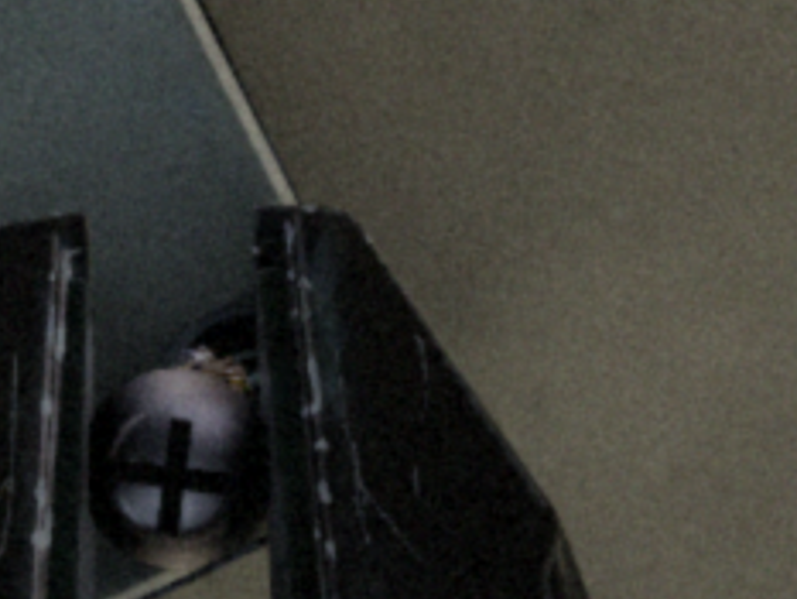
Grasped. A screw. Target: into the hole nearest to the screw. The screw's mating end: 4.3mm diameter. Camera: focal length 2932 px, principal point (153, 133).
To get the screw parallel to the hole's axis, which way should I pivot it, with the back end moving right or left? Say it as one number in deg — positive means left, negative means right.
1
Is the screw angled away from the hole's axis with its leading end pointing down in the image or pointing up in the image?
Up
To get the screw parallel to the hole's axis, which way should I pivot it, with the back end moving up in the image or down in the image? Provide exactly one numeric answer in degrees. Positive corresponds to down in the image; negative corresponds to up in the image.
-8
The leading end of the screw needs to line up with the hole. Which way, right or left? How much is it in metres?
Right, 0.0018 m
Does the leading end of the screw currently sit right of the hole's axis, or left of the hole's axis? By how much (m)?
Left, 0.0018 m
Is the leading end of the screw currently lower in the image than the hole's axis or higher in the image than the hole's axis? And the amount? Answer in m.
Higher, 0.0002 m
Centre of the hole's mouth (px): (245, 396)
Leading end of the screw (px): (205, 392)
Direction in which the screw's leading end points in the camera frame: [0.06, -0.04, 1.00]
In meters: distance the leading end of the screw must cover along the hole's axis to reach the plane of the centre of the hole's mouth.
Unclear from nearly end-on: probably 0.0000 to 0.0130 m. A side view would help.
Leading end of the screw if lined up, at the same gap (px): (244, 396)
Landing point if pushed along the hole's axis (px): (206, 392)
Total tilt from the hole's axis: 8°
